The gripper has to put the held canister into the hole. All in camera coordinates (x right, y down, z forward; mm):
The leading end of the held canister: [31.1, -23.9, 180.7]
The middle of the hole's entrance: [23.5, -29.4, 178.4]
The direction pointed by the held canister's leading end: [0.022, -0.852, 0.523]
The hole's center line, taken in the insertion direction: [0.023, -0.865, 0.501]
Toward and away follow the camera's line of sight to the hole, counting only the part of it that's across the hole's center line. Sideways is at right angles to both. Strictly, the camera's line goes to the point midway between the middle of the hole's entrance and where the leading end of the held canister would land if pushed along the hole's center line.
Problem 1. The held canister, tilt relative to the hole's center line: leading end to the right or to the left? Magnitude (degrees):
0.3 degrees left

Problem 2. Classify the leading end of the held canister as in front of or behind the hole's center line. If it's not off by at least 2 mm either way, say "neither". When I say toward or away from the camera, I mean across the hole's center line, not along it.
behind

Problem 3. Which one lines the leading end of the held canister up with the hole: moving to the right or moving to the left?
left

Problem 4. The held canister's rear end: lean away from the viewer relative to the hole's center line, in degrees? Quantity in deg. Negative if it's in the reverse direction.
-1.4
